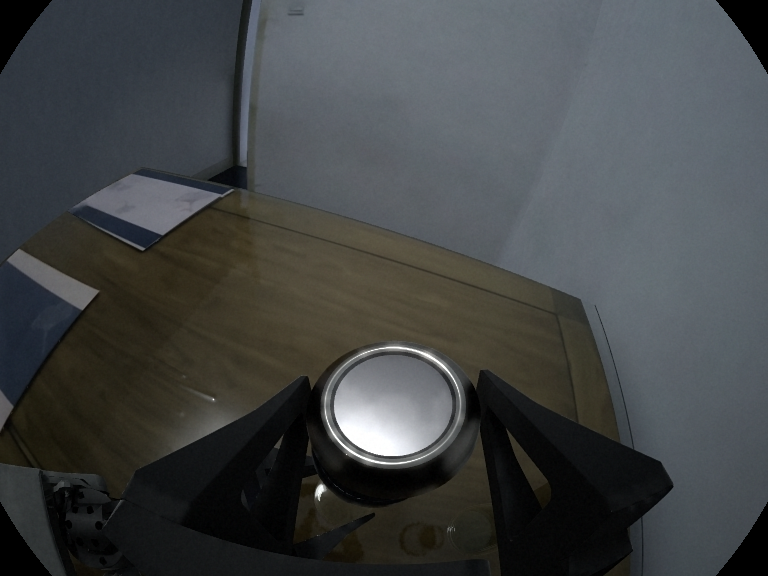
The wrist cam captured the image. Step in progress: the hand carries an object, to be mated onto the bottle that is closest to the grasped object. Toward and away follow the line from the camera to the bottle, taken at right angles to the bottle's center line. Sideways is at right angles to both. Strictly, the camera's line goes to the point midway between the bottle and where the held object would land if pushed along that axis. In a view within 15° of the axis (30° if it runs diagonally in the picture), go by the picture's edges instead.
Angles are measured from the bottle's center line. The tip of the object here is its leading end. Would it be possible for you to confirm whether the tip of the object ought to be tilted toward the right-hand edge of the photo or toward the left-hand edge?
It ought to be tilted toward the left-hand edge.
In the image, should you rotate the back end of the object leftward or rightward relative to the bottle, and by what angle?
Rightward, 13°
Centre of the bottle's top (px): (376, 443)
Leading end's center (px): (393, 416)
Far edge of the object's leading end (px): (424, 355)
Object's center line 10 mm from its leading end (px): (393, 403)
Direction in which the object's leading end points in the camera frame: [0.03, 0.78, 0.63]
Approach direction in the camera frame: [-0.20, 0.74, 0.65]
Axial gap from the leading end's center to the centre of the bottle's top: 31.3 mm
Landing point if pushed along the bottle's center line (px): (378, 442)
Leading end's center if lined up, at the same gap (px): (391, 416)
